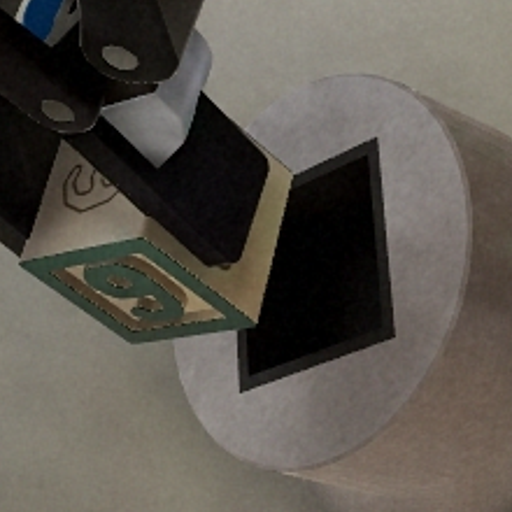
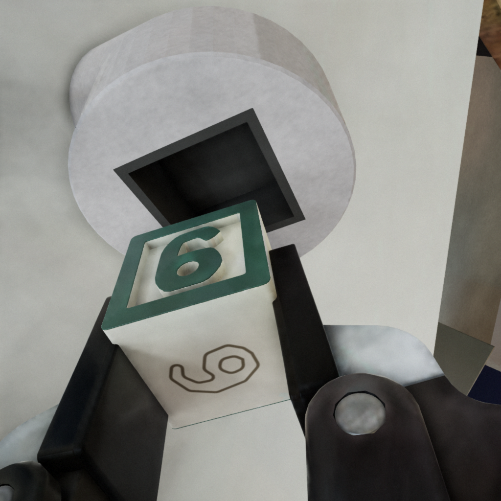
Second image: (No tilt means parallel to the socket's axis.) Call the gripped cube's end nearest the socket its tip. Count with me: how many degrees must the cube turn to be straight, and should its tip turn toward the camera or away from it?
15 degrees, toward the camera.

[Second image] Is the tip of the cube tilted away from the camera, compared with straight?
Yes

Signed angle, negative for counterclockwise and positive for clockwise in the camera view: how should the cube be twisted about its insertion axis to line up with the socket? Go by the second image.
-8°

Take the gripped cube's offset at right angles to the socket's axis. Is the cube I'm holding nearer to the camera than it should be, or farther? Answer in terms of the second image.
It's farther than it should be.
